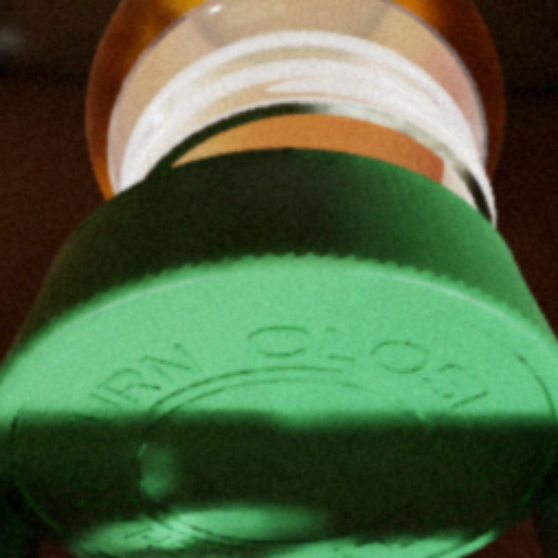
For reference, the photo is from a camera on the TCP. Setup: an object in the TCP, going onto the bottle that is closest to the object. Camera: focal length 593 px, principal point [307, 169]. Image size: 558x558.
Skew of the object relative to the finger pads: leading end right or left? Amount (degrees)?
1° right
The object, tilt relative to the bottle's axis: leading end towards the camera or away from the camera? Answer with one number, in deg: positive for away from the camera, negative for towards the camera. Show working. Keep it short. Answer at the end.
If it were straight, the object would be seen about 51° from end-on
It's seen about 51° from end-on
Its rear end leans 51 - 51 = 0°
Answer: 0
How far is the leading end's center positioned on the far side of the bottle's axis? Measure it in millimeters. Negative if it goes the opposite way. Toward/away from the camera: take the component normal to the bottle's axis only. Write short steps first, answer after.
Leading end at [286, 345], bottle at [309, 273]
Gap along the axis ≈ 11.9 mm
Pushed straight on, it lands at [285, 286]
Its miss has a component of 11.6 px away from the camera
Scale that way ≈ 4.45 px/mm
Offset = 11.6 / 4.45 = 2.6 mm
Answer: 2.6
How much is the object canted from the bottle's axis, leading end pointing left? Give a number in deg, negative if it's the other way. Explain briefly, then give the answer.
Leading end at [286, 345]
10 mm back along its center line: [287, 407]
If it were straight, that would be at [288, 406]
The difference has a component of 0.7 px left
At about 7.57 px/mm, that's 0.7 / 7.57 = 0.1 mm
Its rear end leans asin(0.1 / 10) = 1° that way, so its leading end points right
Answer: -1
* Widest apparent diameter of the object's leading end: 482 px
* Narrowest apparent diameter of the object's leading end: 321 px
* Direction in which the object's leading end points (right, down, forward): [-0.04, -0.57, 0.82]
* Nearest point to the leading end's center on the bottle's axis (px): [313, 331]
